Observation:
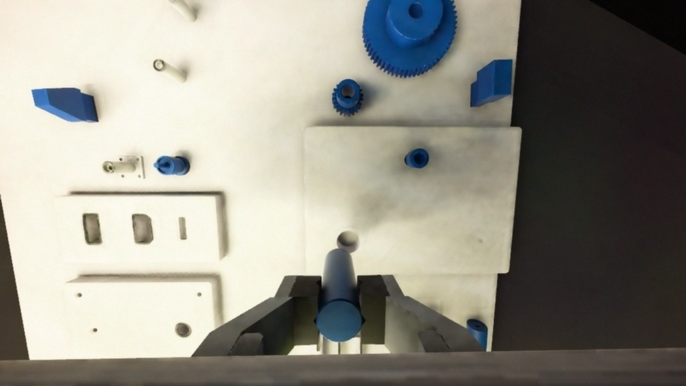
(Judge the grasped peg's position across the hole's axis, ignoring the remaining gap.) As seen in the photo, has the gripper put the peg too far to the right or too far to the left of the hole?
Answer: It has put it too far to the left.
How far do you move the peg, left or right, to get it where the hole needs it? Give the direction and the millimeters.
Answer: 6.8 mm right
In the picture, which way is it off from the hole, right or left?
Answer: left
